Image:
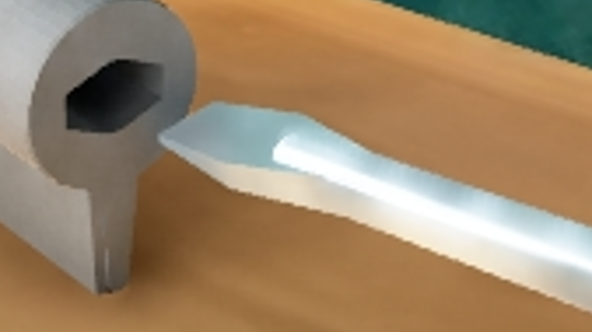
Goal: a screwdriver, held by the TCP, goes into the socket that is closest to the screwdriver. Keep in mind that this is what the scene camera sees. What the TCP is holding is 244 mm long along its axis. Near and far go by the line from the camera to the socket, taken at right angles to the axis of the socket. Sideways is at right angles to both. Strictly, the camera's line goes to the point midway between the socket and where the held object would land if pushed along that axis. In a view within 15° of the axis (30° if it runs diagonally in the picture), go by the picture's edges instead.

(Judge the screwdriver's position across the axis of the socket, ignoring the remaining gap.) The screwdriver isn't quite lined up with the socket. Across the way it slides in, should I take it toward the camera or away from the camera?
toward
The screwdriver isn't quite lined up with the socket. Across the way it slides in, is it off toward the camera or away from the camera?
away
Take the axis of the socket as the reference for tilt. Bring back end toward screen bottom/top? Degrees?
Toward screen bottom, 7°
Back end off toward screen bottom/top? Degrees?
Toward screen top, 7°
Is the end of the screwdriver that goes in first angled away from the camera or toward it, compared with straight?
away
